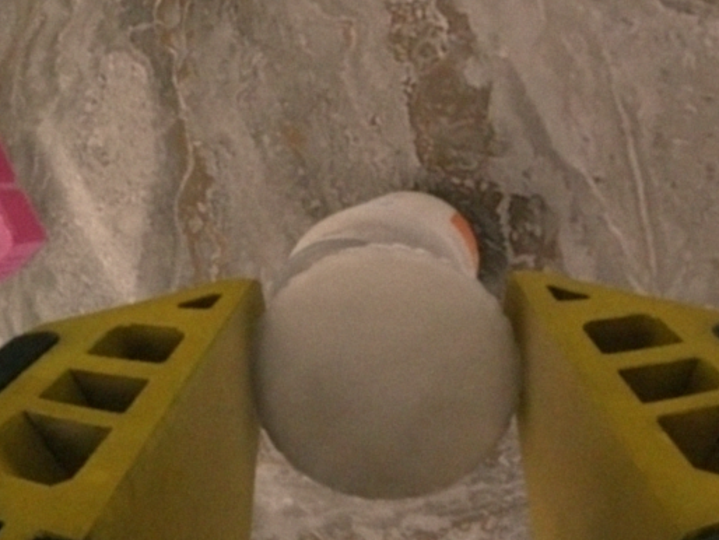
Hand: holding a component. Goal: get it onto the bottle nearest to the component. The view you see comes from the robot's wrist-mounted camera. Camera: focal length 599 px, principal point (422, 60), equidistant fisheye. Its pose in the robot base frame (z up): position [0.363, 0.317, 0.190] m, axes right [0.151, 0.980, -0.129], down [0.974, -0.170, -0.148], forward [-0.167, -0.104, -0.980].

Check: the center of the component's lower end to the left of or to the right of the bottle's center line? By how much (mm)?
9.2 mm right

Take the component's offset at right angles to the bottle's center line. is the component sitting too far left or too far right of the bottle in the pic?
too far right

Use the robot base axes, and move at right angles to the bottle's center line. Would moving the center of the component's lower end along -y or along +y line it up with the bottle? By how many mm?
8.8 mm -y

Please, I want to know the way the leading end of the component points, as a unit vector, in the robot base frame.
[0.12, -0.20, -0.97]

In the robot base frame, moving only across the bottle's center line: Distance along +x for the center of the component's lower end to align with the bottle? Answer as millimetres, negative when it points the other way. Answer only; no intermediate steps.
-3.5

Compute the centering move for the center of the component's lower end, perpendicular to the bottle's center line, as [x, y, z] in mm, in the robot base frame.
[-3.5, -8.8, 0.0]

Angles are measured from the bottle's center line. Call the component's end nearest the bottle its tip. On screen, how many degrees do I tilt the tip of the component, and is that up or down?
9°, up

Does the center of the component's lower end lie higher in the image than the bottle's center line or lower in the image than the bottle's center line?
Lower

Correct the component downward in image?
No

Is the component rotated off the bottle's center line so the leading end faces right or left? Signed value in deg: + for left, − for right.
10

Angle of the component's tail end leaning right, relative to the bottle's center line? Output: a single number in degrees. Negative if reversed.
10

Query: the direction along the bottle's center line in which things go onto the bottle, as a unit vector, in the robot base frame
[0.00, 0.00, -1.00]

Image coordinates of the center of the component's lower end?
(385, 361)

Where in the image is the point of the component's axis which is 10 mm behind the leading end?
(385, 373)

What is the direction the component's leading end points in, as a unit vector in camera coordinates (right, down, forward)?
[-0.05, 0.30, 0.95]

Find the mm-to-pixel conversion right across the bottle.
5.1

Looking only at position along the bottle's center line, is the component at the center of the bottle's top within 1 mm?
No

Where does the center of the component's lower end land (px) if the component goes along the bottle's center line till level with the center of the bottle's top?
(397, 340)
